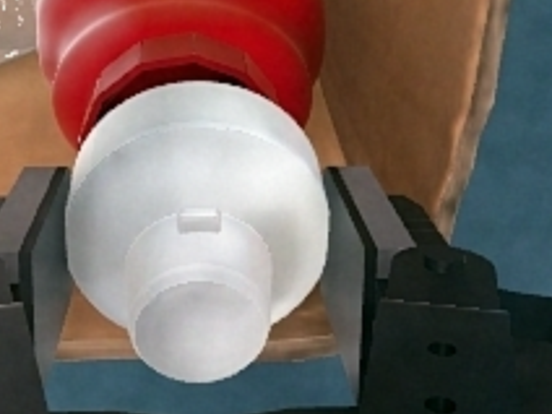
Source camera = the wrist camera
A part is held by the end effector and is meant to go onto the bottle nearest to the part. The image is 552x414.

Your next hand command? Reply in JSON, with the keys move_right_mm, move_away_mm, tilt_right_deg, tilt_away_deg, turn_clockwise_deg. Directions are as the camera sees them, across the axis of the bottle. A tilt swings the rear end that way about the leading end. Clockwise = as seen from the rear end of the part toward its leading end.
{"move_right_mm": -2.1, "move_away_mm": -4.9, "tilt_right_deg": 1, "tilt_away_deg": -7, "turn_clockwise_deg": 0}
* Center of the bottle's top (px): (184, 154)
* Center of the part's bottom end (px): (197, 190)
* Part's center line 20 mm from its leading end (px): (198, 263)
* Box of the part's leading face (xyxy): [72, 79, 320, 290]
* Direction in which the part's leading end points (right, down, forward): [-0.06, -0.45, 0.89]
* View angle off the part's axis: 33°
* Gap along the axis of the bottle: 4.1 mm
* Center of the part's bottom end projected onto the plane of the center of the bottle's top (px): (197, 180)
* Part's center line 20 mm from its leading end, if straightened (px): (199, 249)
